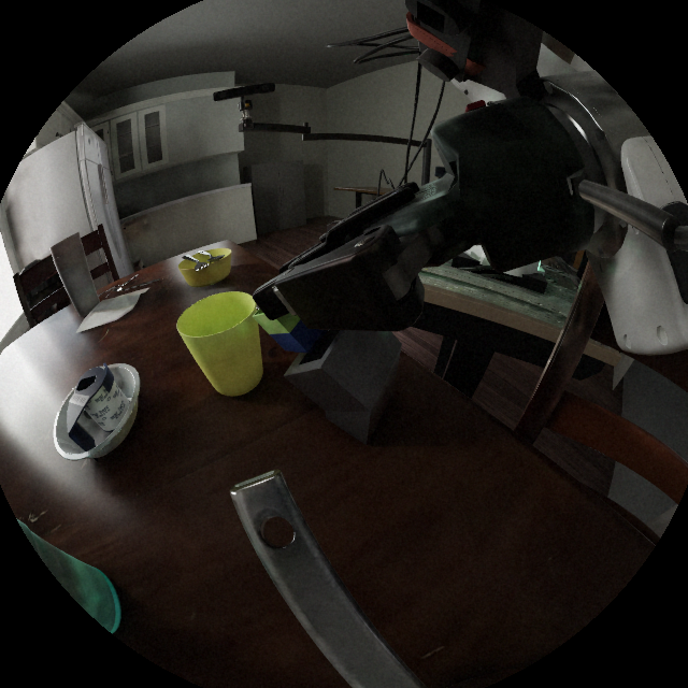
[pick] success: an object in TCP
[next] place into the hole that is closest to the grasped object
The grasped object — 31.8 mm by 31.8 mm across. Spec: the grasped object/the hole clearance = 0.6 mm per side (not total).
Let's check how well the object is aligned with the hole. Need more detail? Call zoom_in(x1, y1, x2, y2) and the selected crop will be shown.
zoom_in(270, 280, 380, 390)
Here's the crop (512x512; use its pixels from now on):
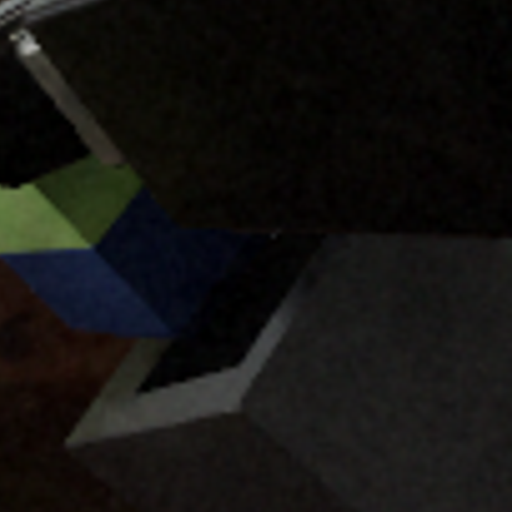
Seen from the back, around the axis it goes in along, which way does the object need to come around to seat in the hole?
Counterclockwise
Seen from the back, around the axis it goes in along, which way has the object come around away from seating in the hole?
Clockwise
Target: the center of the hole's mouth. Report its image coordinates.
(236, 303)
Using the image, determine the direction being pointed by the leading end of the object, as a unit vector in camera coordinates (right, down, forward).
[0.55, 0.66, 0.51]
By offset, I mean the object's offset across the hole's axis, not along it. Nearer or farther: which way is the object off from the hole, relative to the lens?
Farther
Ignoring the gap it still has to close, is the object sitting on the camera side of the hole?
No
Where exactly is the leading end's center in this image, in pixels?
(193, 278)
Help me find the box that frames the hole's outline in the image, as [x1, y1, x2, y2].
[132, 204, 347, 396]
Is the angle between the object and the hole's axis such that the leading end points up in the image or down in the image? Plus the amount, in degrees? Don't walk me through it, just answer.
4 deg down
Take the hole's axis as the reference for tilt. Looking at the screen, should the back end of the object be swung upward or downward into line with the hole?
downward
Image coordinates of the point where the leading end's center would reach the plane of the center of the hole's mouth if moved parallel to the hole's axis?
(213, 297)
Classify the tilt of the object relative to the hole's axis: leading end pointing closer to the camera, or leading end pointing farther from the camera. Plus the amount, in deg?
11 deg farther
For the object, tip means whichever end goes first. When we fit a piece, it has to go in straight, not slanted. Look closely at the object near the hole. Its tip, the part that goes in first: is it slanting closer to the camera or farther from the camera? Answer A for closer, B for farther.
B
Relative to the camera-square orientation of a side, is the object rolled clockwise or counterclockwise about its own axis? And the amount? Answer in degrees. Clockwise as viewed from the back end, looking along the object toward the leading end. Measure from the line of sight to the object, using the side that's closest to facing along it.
25 deg counterclockwise
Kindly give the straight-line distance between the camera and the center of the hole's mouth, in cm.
18.6 cm
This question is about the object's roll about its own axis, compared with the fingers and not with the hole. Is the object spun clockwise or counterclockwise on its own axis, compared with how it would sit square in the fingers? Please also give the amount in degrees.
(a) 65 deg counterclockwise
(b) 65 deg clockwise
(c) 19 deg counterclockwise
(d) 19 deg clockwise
d
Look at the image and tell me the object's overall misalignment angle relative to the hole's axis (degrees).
12
